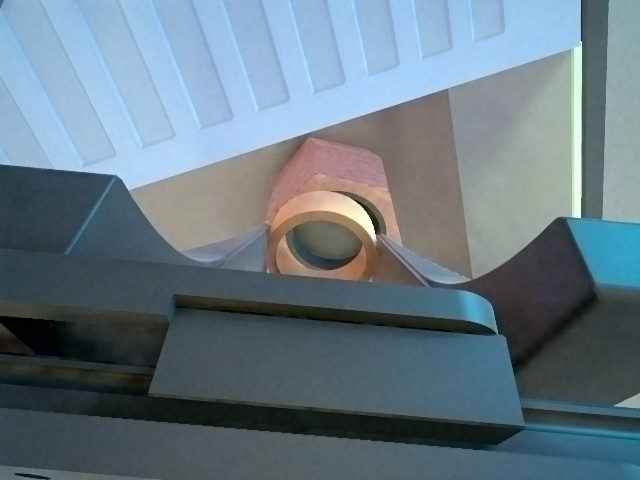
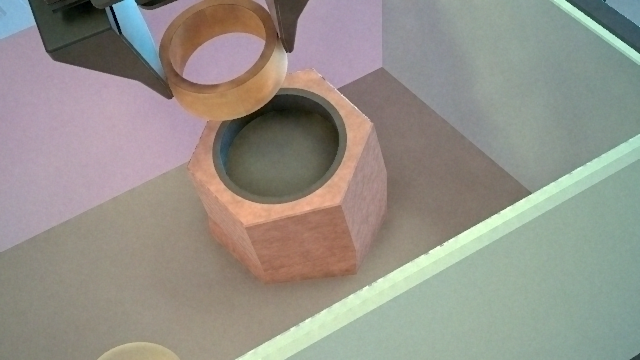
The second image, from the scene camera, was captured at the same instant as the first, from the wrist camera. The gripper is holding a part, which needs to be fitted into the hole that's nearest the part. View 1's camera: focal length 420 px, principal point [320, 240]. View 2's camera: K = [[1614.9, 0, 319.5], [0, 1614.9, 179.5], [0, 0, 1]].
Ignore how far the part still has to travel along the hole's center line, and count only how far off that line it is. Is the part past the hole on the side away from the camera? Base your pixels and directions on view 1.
No
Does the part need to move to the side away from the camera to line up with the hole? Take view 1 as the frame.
Yes
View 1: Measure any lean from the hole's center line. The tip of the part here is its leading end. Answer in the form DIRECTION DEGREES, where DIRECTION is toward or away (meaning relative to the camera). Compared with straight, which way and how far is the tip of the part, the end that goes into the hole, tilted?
away 2
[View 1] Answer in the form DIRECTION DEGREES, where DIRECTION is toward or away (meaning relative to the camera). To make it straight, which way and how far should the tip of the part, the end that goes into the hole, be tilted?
toward 2
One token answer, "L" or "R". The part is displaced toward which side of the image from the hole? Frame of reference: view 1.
L
